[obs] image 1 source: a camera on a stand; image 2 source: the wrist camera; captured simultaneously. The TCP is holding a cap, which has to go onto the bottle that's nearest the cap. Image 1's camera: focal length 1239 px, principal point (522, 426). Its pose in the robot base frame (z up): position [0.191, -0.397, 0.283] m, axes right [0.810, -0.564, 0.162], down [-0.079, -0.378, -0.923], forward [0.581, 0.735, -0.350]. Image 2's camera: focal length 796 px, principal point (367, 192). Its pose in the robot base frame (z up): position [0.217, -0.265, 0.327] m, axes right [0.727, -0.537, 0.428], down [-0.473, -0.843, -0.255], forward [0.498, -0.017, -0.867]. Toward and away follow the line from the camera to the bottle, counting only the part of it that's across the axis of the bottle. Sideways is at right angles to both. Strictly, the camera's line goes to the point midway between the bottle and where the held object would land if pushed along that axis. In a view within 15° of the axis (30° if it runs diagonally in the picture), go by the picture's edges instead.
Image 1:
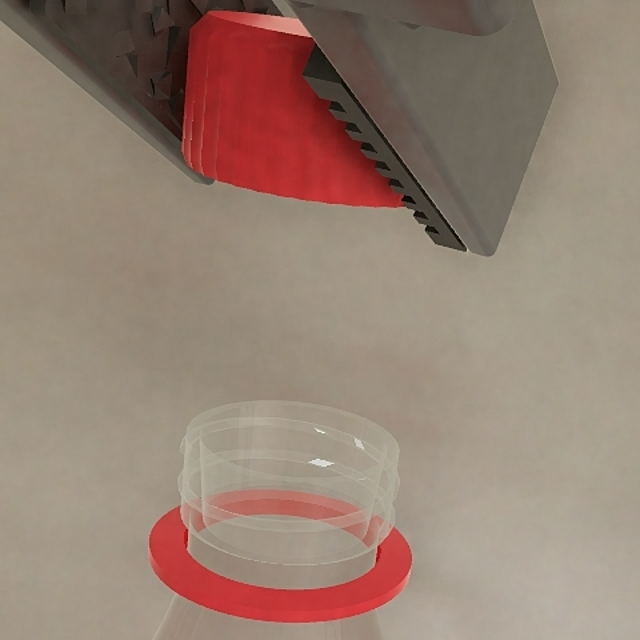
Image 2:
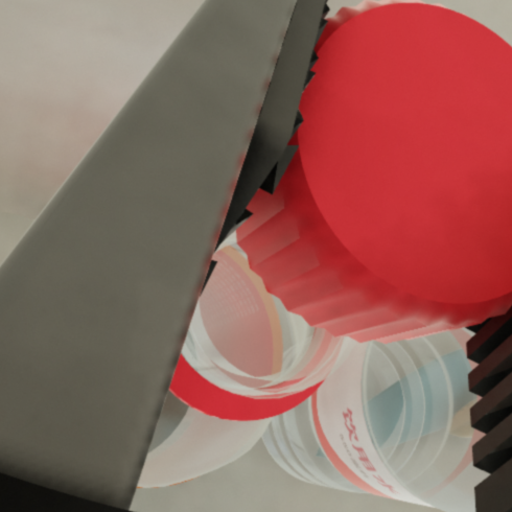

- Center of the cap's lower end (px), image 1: (316, 177)
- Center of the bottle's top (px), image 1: (294, 438)
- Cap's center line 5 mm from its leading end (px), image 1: (321, 133)
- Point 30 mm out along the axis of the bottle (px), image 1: (321, 191)
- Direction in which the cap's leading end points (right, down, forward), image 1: [-0.16, 0.93, 0.34]
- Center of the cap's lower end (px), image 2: (364, 196)
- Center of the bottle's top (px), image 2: (280, 296)
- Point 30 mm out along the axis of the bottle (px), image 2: (377, 255)
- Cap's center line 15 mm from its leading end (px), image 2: (437, 151)
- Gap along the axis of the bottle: 30.3 mm
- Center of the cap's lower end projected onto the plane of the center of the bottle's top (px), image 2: (270, 252)
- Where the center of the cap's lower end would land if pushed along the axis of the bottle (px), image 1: (291, 419)
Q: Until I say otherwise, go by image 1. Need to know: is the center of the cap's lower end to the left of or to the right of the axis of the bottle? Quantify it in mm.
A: Left, 0.7 mm
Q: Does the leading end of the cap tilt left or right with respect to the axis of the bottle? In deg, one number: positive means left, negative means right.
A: 0
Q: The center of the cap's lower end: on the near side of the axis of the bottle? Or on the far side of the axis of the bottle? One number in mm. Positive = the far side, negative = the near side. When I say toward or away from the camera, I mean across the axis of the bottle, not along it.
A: 6.2
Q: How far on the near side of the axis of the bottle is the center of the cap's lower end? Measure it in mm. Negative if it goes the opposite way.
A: -6.2
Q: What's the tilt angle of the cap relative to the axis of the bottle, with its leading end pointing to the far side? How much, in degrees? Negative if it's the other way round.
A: -1
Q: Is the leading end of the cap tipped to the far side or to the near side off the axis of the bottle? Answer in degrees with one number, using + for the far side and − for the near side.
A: -1
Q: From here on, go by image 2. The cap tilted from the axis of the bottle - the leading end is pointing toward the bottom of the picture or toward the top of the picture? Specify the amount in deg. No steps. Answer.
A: Down, 1 degree
